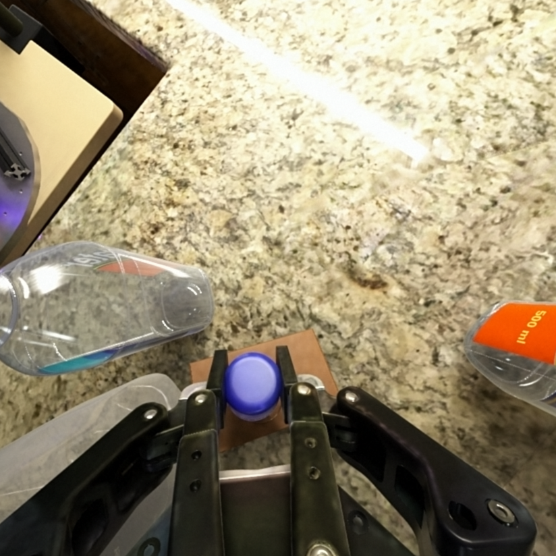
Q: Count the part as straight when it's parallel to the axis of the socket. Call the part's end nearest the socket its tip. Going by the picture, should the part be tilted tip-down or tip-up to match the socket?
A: tip-up
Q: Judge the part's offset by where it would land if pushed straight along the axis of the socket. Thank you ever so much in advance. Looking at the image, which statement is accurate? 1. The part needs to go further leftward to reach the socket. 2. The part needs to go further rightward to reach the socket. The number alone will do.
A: 2
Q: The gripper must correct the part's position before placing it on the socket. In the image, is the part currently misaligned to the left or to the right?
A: To the left
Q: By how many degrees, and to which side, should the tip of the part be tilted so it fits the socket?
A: 4° to the left
